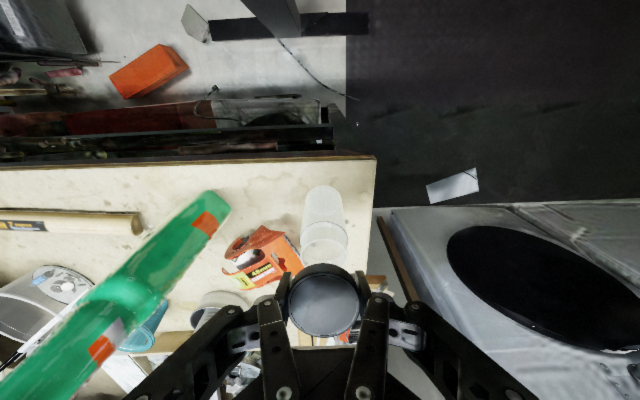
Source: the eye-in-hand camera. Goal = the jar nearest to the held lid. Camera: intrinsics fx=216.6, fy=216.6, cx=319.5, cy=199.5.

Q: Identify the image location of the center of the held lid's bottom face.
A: (323, 295)
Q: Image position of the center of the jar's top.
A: (323, 257)
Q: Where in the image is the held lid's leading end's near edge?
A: (323, 262)
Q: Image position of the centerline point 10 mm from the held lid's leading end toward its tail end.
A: (323, 304)
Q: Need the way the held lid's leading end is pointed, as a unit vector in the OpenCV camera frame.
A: [0.02, -0.18, 0.98]
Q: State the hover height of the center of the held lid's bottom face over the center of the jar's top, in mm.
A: 33
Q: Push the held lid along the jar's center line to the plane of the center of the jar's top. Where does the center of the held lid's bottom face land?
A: (323, 262)
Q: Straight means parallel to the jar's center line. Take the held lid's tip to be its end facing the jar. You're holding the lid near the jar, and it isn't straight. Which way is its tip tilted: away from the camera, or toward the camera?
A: away
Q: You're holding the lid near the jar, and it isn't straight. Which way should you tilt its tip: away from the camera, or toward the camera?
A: toward
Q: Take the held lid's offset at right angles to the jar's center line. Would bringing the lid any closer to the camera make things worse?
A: No
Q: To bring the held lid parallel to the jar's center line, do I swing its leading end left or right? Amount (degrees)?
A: 0 degrees
